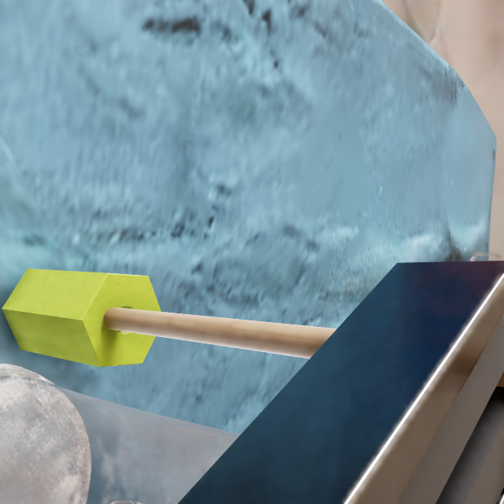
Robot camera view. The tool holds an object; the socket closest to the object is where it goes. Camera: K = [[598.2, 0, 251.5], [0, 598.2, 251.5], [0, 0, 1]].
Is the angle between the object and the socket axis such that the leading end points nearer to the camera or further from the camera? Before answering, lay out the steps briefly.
If it were straight, the object would be seen about 38° from end-on
It's seen about 29° from end-on
Its rear end leans 38 - 29 = 9° nearer to the camera, so its leading end points further from the camera
=> further
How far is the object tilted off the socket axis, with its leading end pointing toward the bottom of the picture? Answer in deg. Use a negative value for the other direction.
0
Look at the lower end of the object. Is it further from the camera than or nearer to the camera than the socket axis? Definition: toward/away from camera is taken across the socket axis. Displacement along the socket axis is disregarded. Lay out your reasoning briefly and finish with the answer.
Leading end at (112, 318), socket at (125, 319)
Gap along the axis ≈ 0.7 mm
Pushed straight in, it lands at (110, 318)
Its miss has a component of 15.2 px nearer to the camera
Scale that way ≈ 2.49 px/mm
Offset = 15.2 / 2.49 = 6.1 mm
=> nearer
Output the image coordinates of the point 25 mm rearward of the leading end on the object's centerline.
(156, 323)
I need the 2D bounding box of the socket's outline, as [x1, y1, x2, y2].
[114, 305, 137, 334]
